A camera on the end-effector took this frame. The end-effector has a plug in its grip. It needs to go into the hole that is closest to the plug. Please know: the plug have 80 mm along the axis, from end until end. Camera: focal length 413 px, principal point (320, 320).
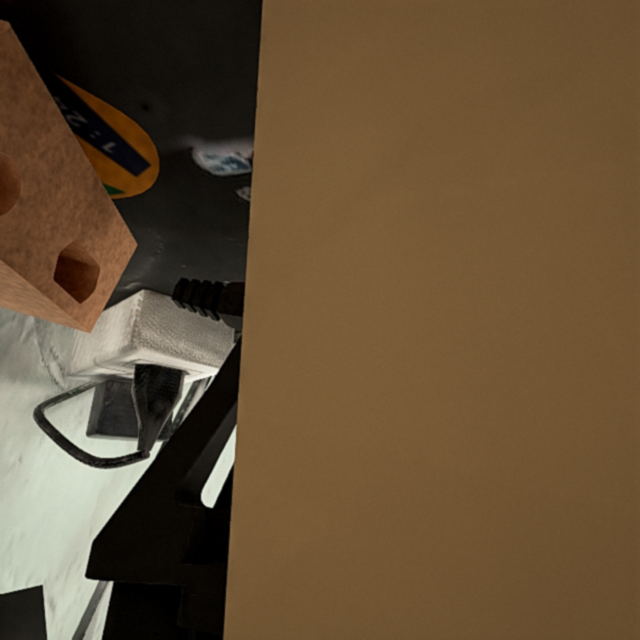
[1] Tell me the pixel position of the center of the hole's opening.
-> (78, 273)
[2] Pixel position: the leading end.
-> (180, 292)
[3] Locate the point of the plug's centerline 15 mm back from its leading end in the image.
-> (218, 301)
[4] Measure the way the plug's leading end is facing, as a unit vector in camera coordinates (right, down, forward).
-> [-0.96, -0.22, 0.18]
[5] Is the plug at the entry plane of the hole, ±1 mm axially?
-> no
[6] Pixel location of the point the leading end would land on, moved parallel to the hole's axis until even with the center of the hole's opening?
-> (102, 269)
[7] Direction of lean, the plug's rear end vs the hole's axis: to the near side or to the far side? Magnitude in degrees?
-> 10.2 degrees to the near side
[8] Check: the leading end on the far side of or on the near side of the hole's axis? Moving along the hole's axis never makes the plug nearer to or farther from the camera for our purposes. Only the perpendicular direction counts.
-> far side
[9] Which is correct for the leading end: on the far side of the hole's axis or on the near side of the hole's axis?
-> far side
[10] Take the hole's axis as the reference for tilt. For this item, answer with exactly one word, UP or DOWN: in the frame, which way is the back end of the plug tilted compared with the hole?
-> UP
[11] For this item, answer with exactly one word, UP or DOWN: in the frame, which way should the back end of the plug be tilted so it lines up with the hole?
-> DOWN
